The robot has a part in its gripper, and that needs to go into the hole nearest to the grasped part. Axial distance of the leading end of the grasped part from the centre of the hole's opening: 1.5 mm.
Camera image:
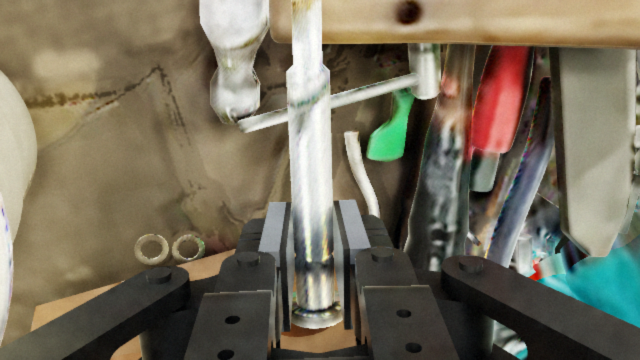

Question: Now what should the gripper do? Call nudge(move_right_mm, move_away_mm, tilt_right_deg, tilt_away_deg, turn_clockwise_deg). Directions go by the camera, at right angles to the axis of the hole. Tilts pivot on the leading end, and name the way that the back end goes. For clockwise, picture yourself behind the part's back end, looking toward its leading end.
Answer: nudge(-3.8, 3.2, -6, -2, 0)
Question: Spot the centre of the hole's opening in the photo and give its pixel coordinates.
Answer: [304, 314]
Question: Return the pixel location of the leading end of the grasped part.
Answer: [316, 313]
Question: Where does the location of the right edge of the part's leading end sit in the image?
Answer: [347, 311]
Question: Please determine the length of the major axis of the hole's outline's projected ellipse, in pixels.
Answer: 73 px
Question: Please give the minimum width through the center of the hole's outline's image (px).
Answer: 41 px
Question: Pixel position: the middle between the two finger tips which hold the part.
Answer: [314, 240]
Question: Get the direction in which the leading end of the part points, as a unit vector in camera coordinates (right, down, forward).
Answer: [0.03, 0.96, 0.28]
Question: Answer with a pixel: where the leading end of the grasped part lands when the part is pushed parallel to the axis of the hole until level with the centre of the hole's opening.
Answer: [316, 317]
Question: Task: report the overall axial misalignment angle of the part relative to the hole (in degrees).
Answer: 6 degrees
